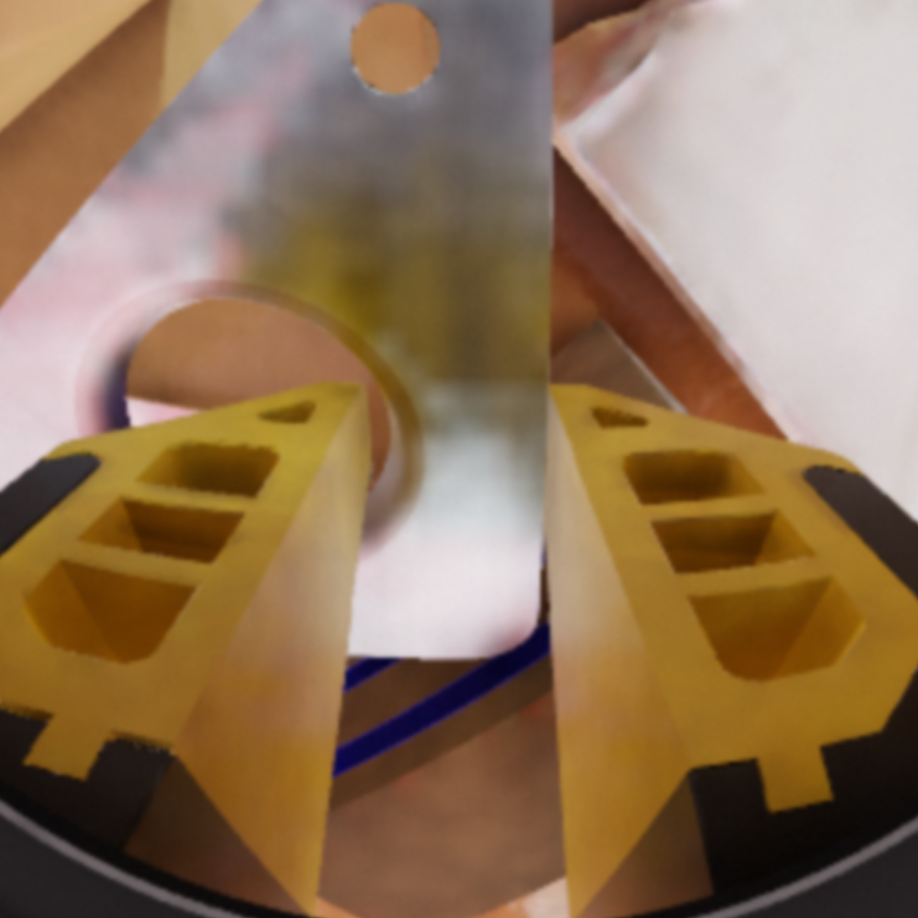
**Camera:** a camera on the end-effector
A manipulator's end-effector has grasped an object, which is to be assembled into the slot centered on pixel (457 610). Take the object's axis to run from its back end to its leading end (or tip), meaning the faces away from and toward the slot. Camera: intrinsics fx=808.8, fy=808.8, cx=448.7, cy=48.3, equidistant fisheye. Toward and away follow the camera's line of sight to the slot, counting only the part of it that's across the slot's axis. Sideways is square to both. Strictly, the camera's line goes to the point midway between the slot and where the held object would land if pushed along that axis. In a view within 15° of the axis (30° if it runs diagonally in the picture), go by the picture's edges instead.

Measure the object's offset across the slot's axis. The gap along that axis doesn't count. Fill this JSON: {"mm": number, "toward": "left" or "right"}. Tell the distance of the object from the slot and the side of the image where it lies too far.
{"mm": 2, "toward": "right"}
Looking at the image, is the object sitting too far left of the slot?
No
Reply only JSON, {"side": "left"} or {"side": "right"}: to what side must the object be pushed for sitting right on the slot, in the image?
{"side": "left"}
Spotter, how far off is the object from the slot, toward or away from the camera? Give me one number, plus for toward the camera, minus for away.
+25 mm
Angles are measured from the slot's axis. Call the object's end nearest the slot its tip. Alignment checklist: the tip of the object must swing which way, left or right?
left
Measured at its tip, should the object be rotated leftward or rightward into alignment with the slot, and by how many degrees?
Leftward, 6°
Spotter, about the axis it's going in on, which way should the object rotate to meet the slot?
Counterclockwise
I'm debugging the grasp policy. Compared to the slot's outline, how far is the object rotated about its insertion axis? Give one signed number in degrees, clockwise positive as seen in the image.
8°
